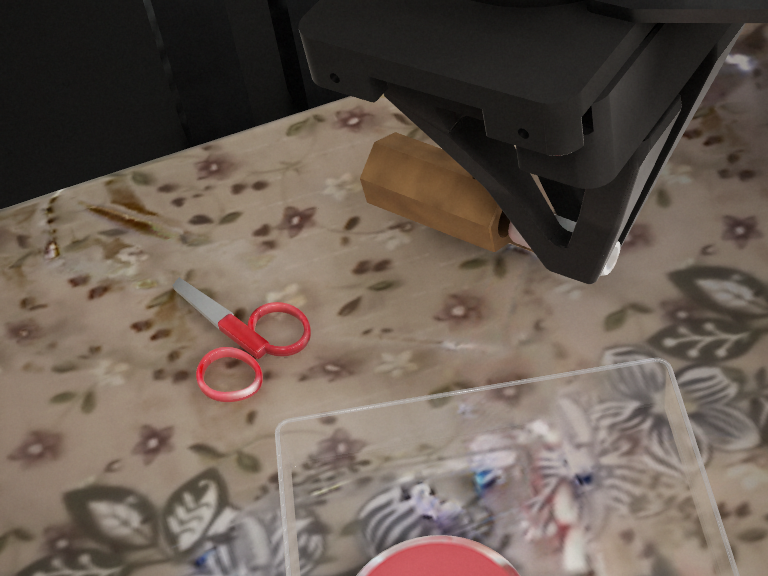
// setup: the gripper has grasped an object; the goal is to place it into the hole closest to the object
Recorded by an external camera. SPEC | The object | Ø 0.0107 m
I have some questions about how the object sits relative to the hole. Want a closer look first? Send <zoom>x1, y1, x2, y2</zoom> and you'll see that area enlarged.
<zoom>480, 110, 670, 300</zoom>
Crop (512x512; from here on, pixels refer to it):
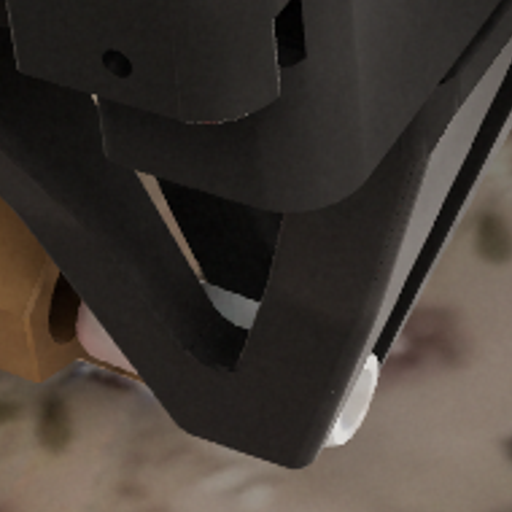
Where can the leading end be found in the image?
(99, 300)
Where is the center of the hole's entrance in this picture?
(80, 285)
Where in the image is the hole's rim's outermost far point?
(102, 293)
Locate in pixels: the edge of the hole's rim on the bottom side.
(57, 344)
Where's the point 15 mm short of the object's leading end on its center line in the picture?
(233, 352)
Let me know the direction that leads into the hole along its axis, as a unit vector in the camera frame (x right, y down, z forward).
[-0.83, -0.35, 0.44]
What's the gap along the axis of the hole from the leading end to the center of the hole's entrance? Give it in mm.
1.7 mm
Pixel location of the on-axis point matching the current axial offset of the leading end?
(95, 291)
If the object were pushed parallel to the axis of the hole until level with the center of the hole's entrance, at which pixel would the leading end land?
(84, 295)
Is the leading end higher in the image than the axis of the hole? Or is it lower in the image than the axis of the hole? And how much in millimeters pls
0.8 mm lower
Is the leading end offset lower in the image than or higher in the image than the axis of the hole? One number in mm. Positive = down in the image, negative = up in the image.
0.8
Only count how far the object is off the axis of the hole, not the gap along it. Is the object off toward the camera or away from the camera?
away from the camera
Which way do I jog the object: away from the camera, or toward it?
toward
